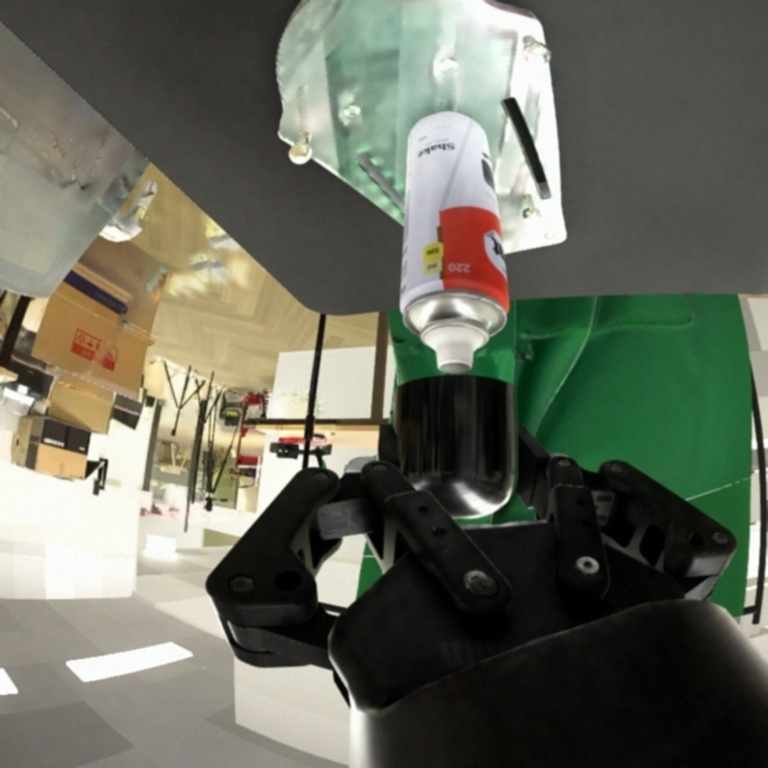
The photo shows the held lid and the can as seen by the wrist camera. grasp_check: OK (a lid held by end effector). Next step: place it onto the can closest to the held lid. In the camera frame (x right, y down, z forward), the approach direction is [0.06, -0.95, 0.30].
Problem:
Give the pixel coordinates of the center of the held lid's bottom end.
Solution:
(455, 393)
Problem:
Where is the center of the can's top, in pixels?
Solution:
(454, 368)
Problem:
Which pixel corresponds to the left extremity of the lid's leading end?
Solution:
(394, 394)
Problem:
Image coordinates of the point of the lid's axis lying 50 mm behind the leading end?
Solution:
(454, 510)
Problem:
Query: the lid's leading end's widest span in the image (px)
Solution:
123 px
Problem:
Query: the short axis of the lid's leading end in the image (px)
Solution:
34 px
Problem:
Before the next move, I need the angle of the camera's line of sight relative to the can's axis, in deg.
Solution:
70 degrees
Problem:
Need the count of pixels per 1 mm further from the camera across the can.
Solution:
0.8
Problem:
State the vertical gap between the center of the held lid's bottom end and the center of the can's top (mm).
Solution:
12.7 mm
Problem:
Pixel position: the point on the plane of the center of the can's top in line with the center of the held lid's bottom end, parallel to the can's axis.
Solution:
(455, 366)
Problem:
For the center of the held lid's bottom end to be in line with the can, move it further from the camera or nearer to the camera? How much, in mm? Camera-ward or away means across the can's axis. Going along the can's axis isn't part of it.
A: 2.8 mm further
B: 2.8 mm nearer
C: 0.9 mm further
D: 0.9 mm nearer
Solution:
A
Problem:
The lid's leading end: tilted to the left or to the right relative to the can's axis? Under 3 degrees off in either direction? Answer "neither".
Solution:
neither
